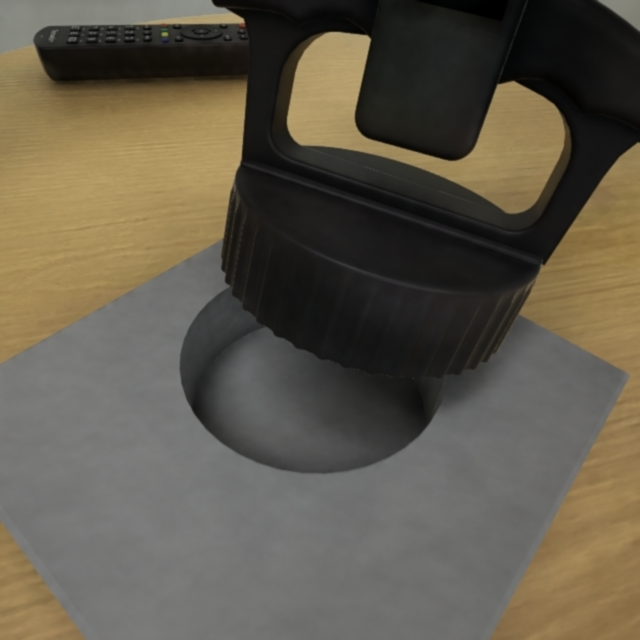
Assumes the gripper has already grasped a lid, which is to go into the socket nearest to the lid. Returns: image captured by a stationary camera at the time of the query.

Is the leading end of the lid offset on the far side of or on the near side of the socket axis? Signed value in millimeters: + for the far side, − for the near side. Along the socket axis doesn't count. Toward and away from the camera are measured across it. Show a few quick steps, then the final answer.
Bottom at [364, 281], socket at [315, 351]
Gap along the axis ≈ 23.6 mm
Pushed straight in, it lands at [353, 345]
Its miss has a component of 11.2 px to the far side
Scale that way ≈ 2.76 px/mm
Offset = 11.2 / 2.76 = 4.1 mm
=> 4.1
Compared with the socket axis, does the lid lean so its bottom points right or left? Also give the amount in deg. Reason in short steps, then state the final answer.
Bottom at [364, 281]
50 mm back along its center line: [440, 56]
If it were straight, that would be at [401, 61]
The difference has a component of 42.3 px right
At about 5.67 px/mm, that's 42.3 / 5.67 = 7.5 mm
Its upper end leans asin(7.5 / 50) = 9° that way, so its bottom points left
=> Left, 9°
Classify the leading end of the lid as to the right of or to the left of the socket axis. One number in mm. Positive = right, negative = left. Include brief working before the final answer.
Bottom at [364, 281], socket at [315, 351]
Gap along the axis ≈ 23.6 mm
Pushed straight in, it lands at [353, 345]
Its miss has a component of 37.5 px right
Scale that way ≈ 3.65 px/mm
Offset = 37.5 / 3.65 = 10.3 mm
=> 10.3
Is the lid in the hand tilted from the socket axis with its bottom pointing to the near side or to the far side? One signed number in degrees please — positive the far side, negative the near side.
-11
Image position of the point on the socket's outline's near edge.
[295, 473]
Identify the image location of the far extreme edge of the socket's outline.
[329, 267]
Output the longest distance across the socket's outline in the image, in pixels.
267 px
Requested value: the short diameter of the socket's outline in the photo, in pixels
205 px
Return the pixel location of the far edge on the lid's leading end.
[364, 222]
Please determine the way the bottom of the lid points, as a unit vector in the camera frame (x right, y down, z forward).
[-0.23, 0.79, 0.57]
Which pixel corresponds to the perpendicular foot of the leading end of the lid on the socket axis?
[320, 287]
